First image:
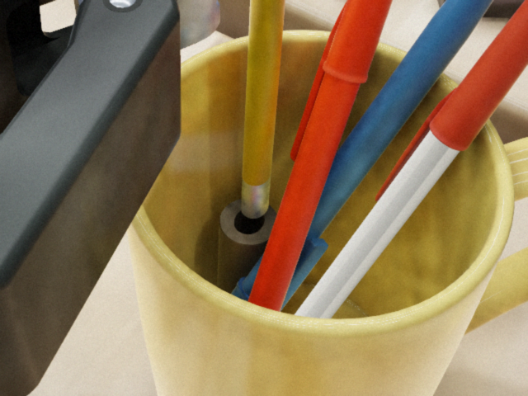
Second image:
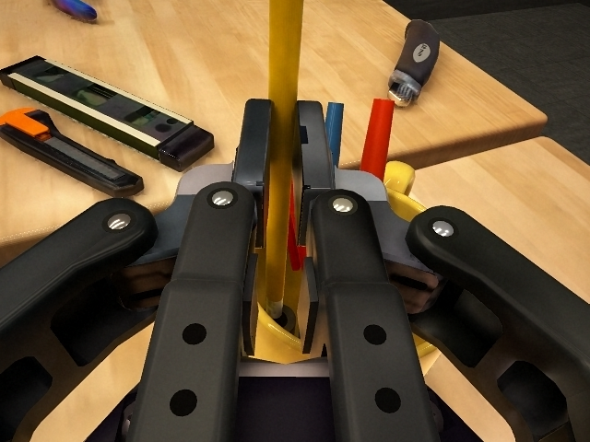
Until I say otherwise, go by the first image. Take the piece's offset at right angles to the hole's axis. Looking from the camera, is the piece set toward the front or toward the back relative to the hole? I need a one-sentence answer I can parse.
It is set toward the back.
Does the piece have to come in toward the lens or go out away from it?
in
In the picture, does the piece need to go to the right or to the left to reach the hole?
It needs to go to the left.
